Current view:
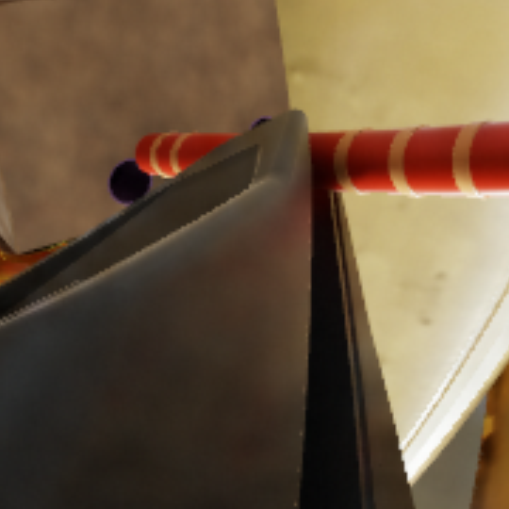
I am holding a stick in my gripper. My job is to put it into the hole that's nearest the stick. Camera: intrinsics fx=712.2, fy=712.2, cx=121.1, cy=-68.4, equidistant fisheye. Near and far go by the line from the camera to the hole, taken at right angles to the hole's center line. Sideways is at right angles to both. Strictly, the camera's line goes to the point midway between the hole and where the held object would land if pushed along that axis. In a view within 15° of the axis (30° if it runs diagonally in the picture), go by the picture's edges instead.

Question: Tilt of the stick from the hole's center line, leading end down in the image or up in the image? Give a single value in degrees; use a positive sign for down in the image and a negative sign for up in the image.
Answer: 9

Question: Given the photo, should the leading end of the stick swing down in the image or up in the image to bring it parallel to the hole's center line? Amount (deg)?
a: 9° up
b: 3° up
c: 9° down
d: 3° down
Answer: a

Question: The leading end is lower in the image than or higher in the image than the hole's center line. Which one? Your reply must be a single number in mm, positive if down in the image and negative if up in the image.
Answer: -6.2

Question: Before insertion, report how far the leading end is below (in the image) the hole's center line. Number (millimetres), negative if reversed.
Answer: -6.2

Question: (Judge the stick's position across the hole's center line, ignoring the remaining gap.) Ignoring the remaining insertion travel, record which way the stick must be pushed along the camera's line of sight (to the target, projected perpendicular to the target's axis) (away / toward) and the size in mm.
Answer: Away, 4.3 mm

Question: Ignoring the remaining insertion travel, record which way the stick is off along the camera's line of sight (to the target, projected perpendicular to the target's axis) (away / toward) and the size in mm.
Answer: Toward, 4.3 mm

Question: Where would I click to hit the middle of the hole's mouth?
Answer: (130, 181)

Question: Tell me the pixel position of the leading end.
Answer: (150, 153)

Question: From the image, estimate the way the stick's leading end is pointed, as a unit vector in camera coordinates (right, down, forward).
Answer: [-0.43, 0.24, 0.87]

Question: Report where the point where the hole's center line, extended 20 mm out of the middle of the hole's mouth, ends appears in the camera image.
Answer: (182, 208)

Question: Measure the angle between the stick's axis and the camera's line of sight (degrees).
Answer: 28°

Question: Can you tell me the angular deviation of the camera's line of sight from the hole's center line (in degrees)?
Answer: 29°

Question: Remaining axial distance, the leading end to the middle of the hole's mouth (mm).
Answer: 9.7 mm

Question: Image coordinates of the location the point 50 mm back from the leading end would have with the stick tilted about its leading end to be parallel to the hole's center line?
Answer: (345, 227)

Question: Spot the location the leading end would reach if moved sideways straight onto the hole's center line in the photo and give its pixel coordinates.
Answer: (154, 193)

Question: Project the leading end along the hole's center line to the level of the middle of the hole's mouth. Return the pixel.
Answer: (126, 143)
